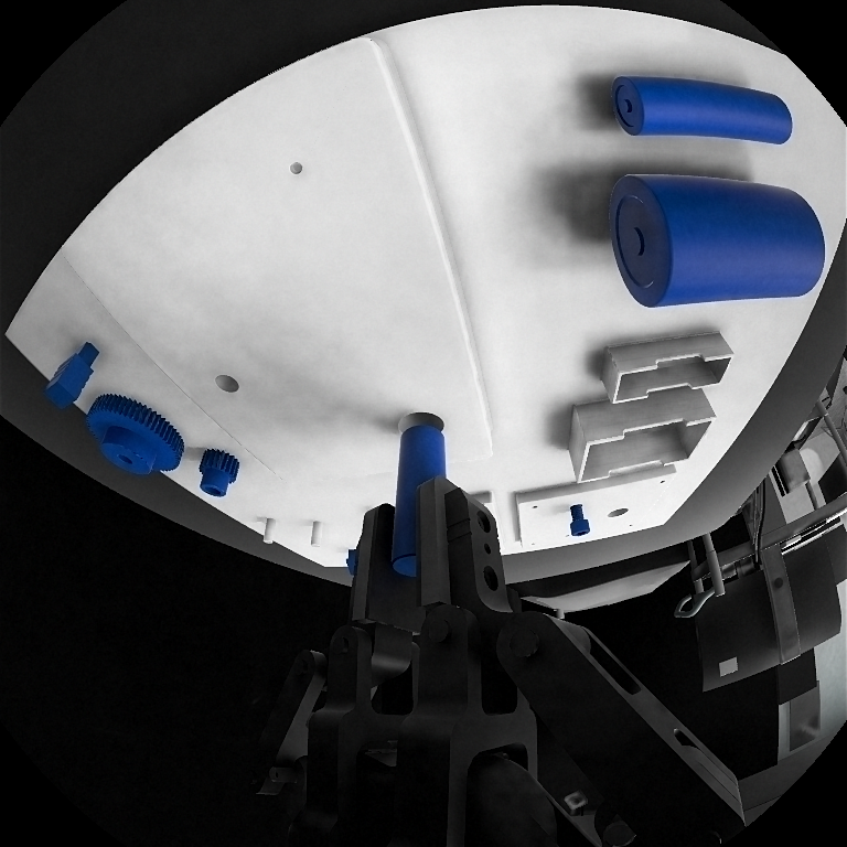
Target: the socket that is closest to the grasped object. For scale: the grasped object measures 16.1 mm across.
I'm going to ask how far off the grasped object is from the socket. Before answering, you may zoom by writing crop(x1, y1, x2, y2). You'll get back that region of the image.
crop(360, 400, 490, 530)
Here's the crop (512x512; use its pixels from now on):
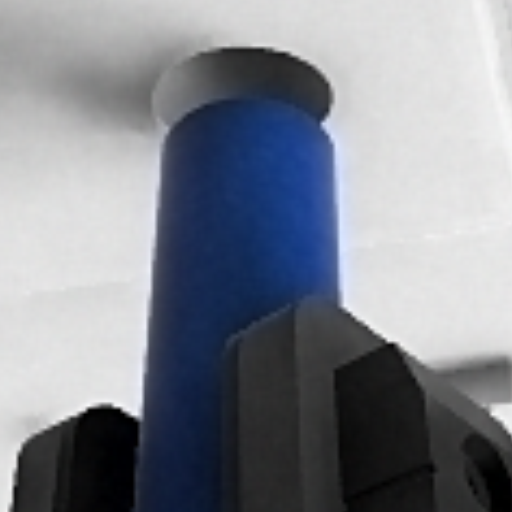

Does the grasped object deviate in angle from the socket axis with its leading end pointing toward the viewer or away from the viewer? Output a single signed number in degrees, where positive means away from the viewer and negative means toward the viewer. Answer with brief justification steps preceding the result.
If it were straight, the grasped object would be seen about 57° from end-on
It's seen about 46° from end-on
Its tail end leans 57 - 46 = 11° toward the viewer, so its leading end points away from the viewer
=> 11

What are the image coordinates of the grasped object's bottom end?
[248, 156]

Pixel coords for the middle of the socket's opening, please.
[242, 102]

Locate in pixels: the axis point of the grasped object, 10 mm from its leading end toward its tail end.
[246, 239]

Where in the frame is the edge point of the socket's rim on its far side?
[243, 151]

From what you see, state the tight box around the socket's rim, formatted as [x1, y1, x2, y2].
[154, 48, 330, 151]

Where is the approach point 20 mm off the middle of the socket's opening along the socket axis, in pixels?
[244, 289]

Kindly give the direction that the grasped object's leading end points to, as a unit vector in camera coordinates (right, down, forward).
[0.01, -0.68, 0.73]

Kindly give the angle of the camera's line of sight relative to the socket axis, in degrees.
55

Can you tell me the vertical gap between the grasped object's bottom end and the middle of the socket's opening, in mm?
6.4

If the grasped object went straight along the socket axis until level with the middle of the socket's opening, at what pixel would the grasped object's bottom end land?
[247, 100]
